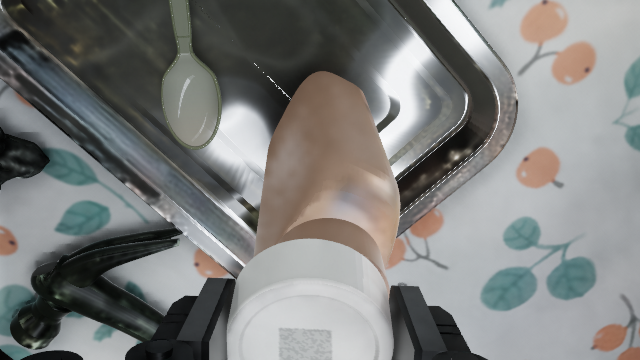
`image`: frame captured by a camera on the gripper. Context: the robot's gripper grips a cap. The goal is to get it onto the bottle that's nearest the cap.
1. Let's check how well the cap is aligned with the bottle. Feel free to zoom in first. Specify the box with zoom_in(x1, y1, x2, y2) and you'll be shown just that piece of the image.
zoom_in(150, 60, 450, 360)
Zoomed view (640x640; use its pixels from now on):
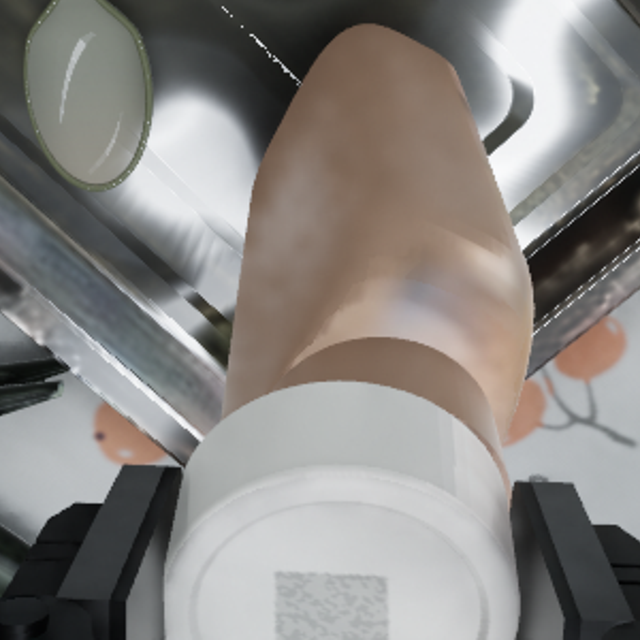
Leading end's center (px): [341, 519]
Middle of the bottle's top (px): [382, 514]
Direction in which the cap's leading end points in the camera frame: [0.00, -0.45, 0.89]
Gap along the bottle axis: 16.3 mm
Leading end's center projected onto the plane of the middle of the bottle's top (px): [339, 449]

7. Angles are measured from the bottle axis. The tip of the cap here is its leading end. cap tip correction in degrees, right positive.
-2

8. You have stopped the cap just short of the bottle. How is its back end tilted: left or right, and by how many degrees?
Left, 2°

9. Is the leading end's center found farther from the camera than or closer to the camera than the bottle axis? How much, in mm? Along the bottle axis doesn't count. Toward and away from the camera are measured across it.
Closer, 10.8 mm

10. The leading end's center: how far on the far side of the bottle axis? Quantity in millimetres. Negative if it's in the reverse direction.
-10.8

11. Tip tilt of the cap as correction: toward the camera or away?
As correction, the tip should be tilted 4° away from the camera.
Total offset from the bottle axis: 12.1 mm
